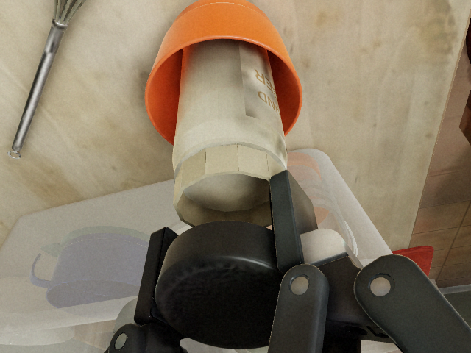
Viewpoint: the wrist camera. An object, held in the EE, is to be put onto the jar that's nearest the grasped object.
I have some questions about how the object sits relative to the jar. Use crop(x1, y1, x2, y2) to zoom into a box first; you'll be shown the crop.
crop(110, 110, 340, 340)
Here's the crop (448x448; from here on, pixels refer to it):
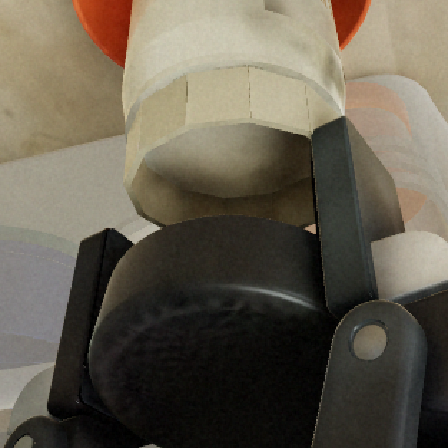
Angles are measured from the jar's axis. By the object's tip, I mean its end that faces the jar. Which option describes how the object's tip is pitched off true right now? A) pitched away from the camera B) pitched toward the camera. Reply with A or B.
A
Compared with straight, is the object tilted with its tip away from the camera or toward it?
It's tilted with its tip away from the camera.
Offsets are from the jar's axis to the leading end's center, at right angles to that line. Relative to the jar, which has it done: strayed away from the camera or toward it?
away
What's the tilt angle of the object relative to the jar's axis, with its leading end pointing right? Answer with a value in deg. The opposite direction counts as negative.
6
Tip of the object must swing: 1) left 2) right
1
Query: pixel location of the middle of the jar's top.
[236, 189]
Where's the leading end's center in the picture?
[242, 313]
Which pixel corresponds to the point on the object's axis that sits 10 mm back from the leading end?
[237, 362]
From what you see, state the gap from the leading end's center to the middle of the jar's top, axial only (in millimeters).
22 mm
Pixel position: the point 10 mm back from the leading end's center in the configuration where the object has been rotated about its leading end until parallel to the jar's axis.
[243, 369]
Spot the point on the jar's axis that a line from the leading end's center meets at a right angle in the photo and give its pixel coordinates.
[240, 298]
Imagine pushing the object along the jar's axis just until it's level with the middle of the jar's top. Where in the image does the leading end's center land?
[238, 206]
